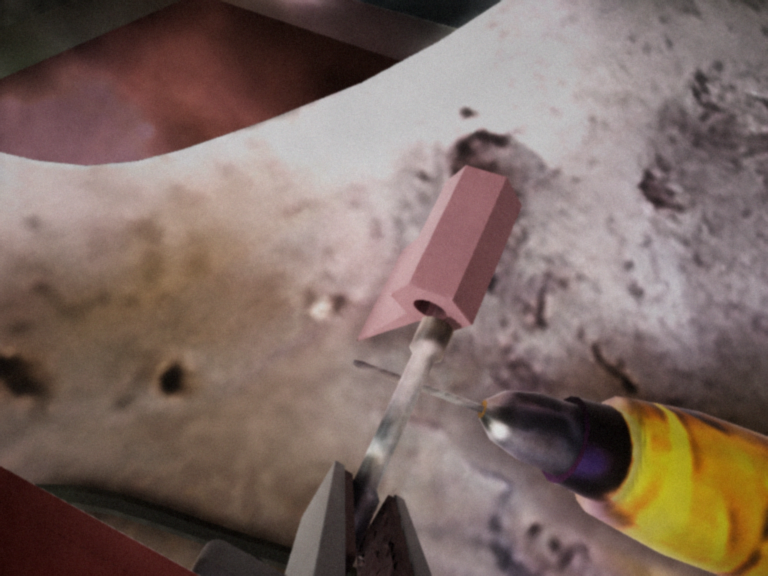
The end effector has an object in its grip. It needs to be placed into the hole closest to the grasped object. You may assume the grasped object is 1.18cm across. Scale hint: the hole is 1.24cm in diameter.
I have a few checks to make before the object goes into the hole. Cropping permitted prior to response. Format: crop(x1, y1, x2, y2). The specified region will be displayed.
crop(340, 270, 500, 430)
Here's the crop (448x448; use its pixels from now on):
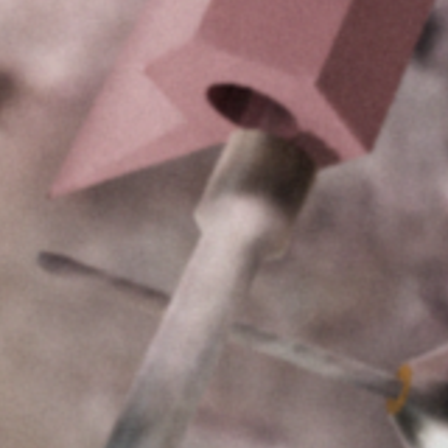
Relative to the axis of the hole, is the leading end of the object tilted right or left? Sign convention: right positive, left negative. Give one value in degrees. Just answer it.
0
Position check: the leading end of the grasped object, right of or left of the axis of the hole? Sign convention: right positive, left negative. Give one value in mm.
5
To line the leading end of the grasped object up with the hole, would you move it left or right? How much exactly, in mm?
5 mm left
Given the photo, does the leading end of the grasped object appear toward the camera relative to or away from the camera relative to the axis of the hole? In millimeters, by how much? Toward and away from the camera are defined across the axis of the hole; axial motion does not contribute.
3 mm away
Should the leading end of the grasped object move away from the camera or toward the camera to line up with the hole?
Toward
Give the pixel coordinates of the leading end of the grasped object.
[274, 155]
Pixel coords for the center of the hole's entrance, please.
[252, 111]
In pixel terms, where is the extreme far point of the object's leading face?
[266, 172]
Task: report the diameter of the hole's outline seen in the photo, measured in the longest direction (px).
101
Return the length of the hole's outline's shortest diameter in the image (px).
40
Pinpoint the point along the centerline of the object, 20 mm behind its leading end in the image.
[210, 295]
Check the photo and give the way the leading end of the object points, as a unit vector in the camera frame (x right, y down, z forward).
[0.42, -0.81, 0.41]
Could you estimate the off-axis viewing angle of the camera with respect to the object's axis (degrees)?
67
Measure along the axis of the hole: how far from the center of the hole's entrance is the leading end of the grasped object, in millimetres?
3 mm
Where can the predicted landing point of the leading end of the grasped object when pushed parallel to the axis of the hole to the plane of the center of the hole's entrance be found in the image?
[282, 135]
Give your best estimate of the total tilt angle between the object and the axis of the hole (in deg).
1
